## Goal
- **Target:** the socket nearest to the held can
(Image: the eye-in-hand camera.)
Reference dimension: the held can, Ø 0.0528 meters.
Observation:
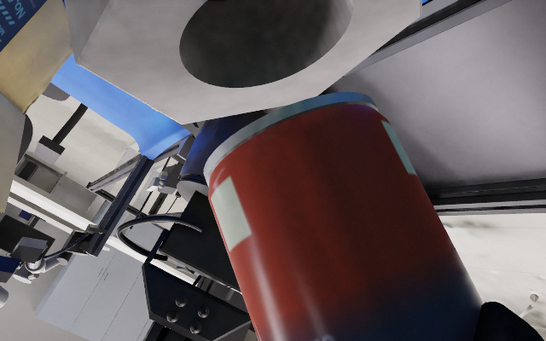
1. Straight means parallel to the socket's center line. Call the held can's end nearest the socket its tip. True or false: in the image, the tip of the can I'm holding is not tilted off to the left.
False
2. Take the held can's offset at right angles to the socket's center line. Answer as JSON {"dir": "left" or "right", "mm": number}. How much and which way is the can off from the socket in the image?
{"dir": "left", "mm": 4}
